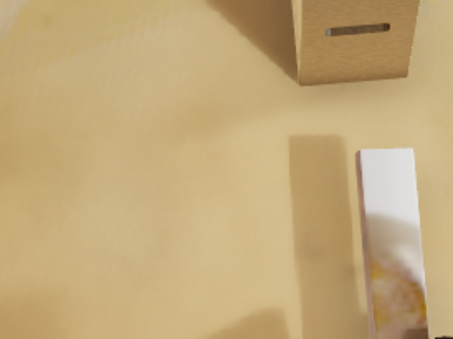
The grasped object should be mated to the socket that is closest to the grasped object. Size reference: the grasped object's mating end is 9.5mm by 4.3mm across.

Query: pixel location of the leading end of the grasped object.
[383, 151]
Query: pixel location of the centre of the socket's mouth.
[357, 29]
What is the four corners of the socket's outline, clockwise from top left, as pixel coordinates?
[325, 28], [390, 22], [389, 31], [325, 36]
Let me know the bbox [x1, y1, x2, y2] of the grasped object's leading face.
[353, 147, 414, 155]
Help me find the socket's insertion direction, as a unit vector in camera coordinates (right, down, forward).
[-0.09, -0.96, 0.27]
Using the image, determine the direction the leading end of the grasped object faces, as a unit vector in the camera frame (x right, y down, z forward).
[-0.08, -0.96, 0.26]
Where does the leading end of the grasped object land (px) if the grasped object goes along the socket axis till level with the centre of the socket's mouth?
[372, 33]
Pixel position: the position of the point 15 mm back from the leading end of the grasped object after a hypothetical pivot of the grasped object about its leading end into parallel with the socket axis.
[392, 240]
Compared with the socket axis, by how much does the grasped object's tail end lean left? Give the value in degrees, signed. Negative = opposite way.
0
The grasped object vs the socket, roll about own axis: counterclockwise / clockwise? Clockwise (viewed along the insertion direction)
clockwise
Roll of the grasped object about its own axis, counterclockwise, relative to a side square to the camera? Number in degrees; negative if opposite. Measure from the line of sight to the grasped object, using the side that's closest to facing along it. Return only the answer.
-14
